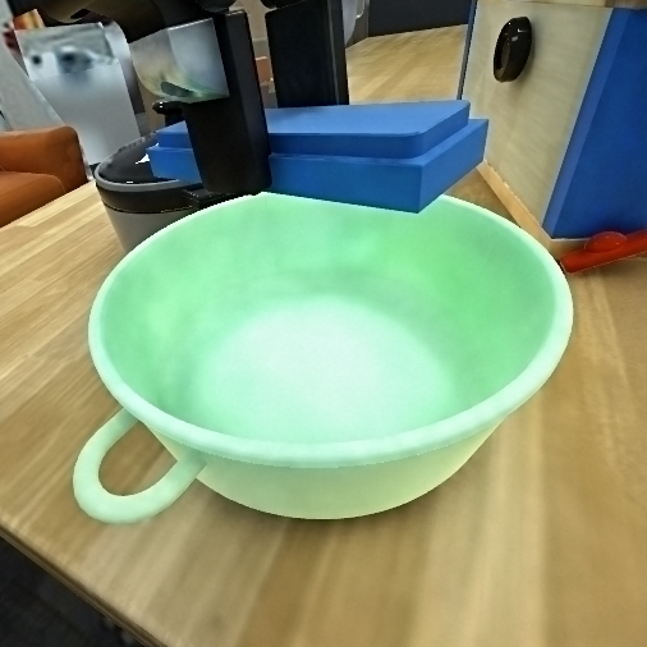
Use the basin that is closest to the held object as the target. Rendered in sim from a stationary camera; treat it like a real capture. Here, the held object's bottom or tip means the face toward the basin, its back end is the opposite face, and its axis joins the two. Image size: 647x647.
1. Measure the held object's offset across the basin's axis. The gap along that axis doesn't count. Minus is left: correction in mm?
3 mm
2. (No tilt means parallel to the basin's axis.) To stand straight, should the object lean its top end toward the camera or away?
toward
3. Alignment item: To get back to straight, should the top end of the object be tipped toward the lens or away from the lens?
The top end should be tipped 2° toward the lens.
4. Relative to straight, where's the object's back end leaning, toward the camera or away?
It's leaning away from the camera.
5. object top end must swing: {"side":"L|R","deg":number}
{"side":"R","deg":2}
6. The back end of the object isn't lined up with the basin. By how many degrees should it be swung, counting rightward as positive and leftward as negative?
+2°
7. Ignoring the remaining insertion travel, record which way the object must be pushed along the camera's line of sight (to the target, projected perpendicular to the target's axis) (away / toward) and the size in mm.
Away, 5 mm
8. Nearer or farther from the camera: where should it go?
farther
